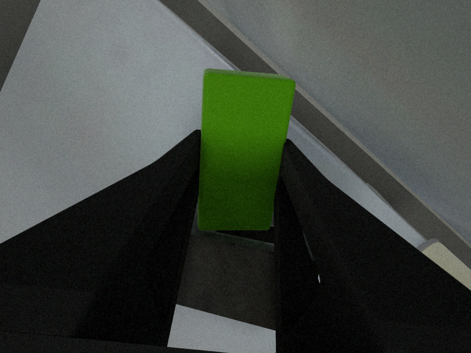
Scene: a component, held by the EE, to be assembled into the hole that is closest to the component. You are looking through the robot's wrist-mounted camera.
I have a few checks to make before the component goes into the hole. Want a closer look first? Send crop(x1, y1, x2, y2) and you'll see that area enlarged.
crop(100, 10, 330, 240)
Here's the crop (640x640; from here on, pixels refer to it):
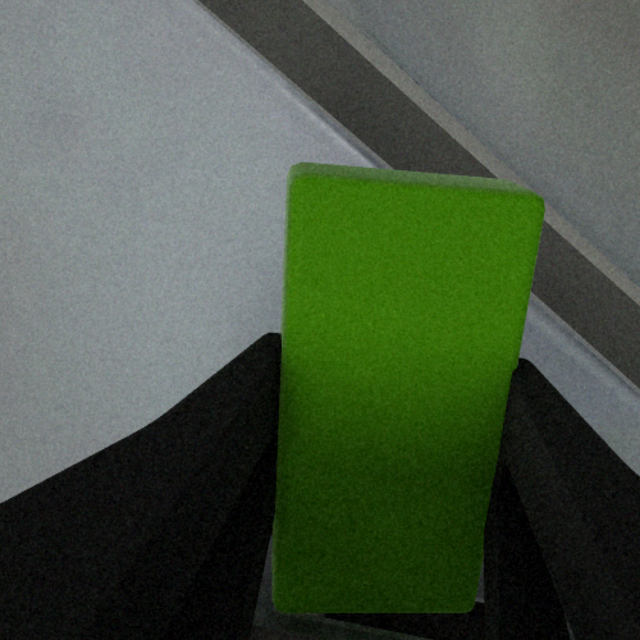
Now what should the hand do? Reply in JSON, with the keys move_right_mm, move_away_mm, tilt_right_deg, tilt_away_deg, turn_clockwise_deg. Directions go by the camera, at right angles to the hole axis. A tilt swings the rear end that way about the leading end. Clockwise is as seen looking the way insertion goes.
{"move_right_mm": 5.8, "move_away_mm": -0.1, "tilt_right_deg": 0, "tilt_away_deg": 11, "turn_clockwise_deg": 22}
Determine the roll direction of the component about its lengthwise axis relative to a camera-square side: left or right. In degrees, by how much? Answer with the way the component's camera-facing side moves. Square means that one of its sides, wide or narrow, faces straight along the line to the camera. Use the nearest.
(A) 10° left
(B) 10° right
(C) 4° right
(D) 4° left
B
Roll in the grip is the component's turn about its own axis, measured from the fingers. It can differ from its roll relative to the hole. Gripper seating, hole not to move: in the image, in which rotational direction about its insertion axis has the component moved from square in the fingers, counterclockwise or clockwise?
Counterclockwise
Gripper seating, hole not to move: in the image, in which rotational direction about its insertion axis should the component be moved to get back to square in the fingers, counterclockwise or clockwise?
Clockwise
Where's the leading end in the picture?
x=370, y=587
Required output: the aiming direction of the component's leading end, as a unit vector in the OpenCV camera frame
[-0.09, 0.90, 0.43]
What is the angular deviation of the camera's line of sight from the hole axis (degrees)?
65
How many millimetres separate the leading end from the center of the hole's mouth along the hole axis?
3 mm
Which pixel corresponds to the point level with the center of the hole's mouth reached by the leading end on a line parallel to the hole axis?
x=368, y=604
